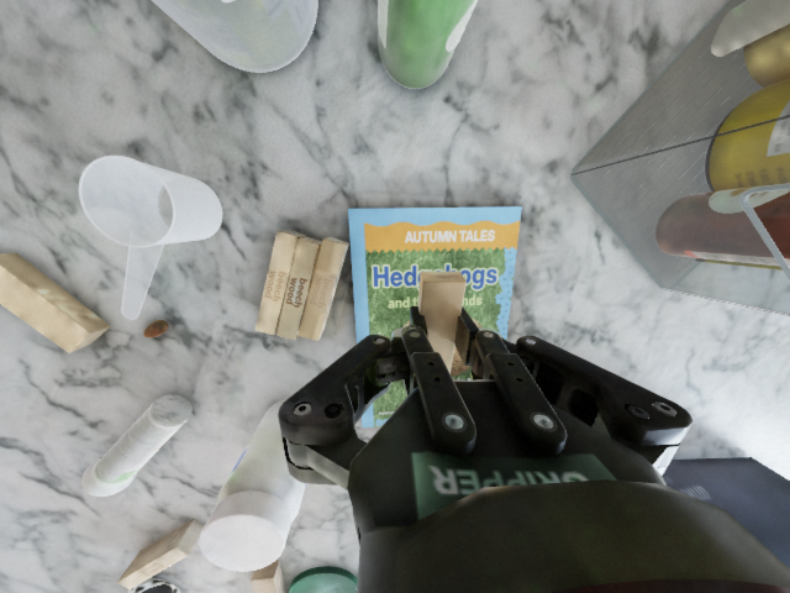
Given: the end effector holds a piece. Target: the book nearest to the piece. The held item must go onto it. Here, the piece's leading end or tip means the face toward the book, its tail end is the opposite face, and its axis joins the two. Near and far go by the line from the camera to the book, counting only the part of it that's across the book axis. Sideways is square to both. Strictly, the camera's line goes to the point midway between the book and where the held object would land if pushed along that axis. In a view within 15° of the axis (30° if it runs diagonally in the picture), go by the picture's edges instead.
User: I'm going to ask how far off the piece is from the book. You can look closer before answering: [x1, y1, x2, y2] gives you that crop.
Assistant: [190, 0, 640, 450]
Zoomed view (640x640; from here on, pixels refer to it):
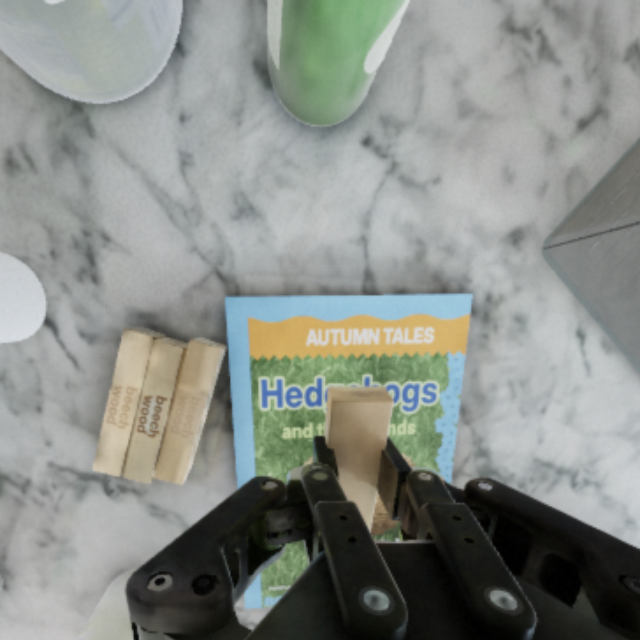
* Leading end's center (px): (347, 457)
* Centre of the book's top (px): (347, 468)
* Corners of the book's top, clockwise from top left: (224, 296), (473, 293), (439, 597), (244, 611)
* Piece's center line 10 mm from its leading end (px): (351, 469)
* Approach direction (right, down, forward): [-0.07, -0.27, 0.96]
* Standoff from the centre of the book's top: 34.6 mm
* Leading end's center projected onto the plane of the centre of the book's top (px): (334, 435)
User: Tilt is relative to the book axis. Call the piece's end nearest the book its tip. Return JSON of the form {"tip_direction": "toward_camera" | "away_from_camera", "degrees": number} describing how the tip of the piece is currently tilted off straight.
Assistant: {"tip_direction": "toward_camera", "degrees": 9}
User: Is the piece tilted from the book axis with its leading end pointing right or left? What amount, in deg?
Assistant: 10° right
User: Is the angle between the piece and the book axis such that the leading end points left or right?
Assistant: Right
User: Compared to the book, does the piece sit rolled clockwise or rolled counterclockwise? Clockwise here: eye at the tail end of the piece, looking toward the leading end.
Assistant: Clockwise
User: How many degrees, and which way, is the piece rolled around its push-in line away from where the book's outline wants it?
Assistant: 2° clockwise.
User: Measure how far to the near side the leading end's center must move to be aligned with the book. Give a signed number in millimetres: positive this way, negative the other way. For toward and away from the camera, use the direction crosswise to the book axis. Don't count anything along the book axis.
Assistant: -21.9
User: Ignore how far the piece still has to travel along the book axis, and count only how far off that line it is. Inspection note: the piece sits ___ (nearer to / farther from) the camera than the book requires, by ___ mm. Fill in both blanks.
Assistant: Nearer to, 21.9 mm
